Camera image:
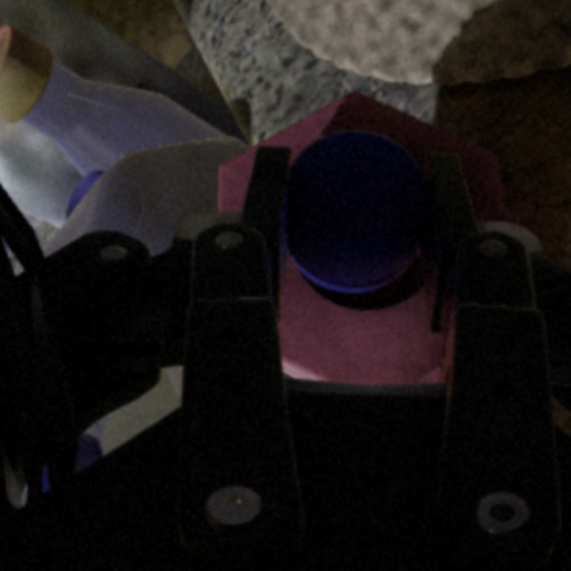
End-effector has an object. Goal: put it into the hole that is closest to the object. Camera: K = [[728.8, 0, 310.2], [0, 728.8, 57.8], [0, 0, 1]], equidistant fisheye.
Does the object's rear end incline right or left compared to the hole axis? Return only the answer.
left
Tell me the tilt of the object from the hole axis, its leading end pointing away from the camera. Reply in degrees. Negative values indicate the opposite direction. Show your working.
Leading end at [352, 229]
20 mm back along its center line: [357, 185]
If it were straight, that would be at [358, 197]
The difference has a component of 11.2 px away from the camera
At about 4.63 px/mm, that's 11.2 / 4.63 = 2.4 mm
Its rear end leans asin(2.4 / 20) = 7° that way, so its leading end points toward the camera
Final answer: -7
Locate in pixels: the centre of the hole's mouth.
[366, 237]
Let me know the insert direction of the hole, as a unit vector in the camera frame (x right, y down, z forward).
[-0.01, 0.53, 0.85]
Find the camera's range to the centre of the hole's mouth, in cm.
16.9 cm
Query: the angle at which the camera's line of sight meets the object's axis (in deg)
26 deg
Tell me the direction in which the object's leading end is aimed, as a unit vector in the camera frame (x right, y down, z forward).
[0.00, 0.64, 0.77]
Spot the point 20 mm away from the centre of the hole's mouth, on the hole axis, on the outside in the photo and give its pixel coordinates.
[374, 206]
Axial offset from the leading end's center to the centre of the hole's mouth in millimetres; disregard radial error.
4.7 mm
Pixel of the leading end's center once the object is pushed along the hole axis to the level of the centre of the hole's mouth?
[350, 236]
